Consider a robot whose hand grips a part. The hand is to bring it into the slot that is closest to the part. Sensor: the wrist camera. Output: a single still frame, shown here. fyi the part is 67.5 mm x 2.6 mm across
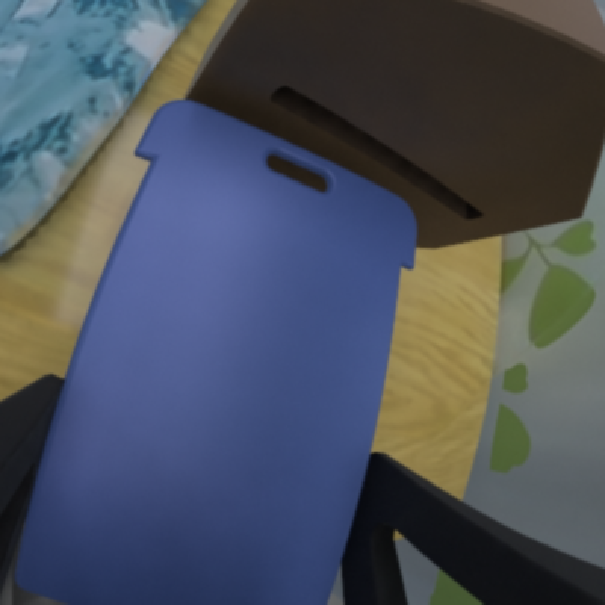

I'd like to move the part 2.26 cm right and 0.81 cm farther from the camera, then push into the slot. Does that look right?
Not yet. Tilt the part's rear end 7° farther from the camera, pivoting on its leading end. Roll it 8° clockwise, as seen from its rear end. Then make that move, and slide it straight in.
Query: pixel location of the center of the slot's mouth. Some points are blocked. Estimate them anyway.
[396, 163]
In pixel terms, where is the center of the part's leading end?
[303, 150]
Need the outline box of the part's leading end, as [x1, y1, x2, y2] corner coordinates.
[184, 95, 406, 202]
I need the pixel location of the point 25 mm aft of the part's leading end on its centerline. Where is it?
[279, 246]
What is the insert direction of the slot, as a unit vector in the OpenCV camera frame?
[0.25, -0.92, 0.29]
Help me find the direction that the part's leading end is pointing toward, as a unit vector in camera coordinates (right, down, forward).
[0.25, -0.88, 0.41]
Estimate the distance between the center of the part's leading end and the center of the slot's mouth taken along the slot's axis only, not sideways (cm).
0.66
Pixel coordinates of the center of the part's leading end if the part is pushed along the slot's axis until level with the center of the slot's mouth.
[309, 127]
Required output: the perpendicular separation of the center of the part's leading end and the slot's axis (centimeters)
2.41
